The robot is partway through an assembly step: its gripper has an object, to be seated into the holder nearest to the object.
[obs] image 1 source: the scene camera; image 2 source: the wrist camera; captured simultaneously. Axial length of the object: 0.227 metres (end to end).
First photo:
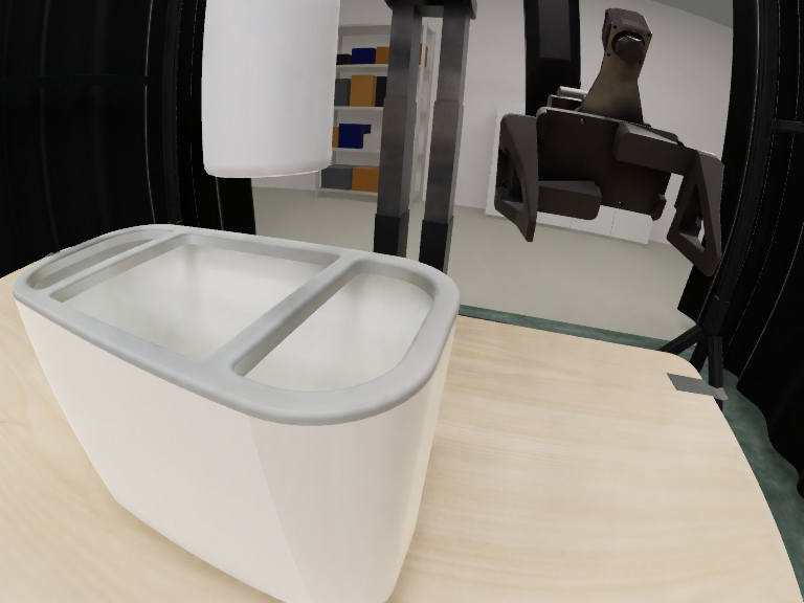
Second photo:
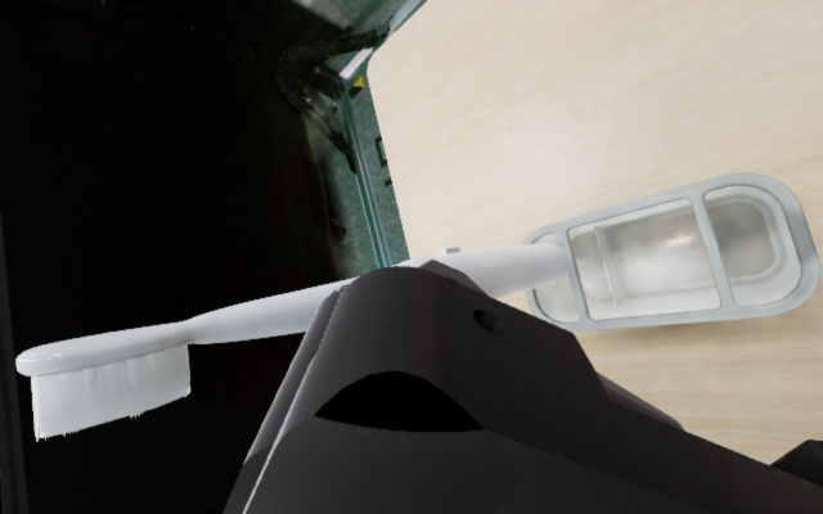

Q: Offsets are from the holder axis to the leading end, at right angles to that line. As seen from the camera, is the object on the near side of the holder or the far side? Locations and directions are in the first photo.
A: near

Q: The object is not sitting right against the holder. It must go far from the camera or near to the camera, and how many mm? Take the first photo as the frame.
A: Far from the camera, by 3.2 mm.

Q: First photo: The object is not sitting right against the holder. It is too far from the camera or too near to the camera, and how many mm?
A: Too near to the camera, by 3.2 mm.

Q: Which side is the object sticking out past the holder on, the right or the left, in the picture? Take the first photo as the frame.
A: left
